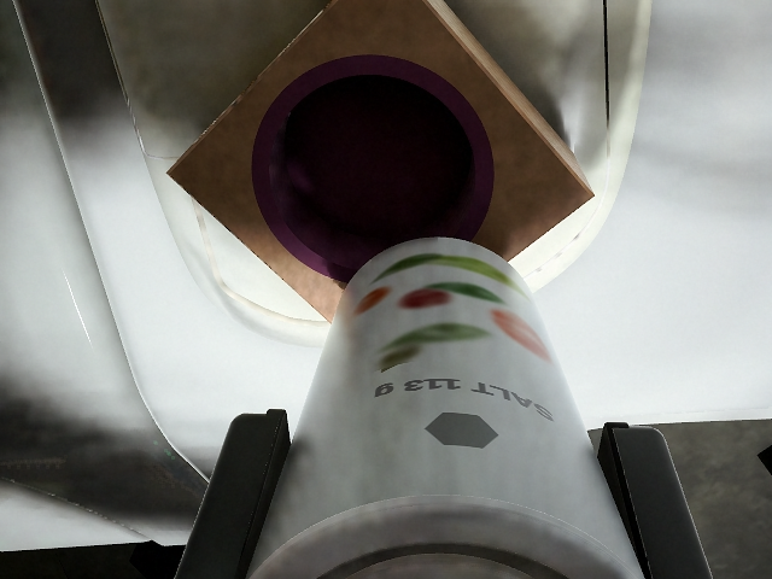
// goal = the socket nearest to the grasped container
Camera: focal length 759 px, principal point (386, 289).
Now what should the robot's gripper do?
Tilt the grasped container's tail end 9° away from the camera, pivoting on its leading end. Shift the grasped container 15.9 mm left and 23.4 mm towards the camera. Then slide it straight in.
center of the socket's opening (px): (371, 179)
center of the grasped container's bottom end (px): (436, 337)
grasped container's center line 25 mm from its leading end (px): (437, 394)
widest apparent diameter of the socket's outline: 207 px
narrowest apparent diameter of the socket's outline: 195 px
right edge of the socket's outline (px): (474, 187)
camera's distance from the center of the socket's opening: 16.2 cm
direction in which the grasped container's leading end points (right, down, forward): [0.05, -0.32, 0.95]
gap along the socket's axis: 23.0 mm
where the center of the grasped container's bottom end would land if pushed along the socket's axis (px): (436, 283)
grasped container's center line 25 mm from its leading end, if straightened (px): (436, 415)
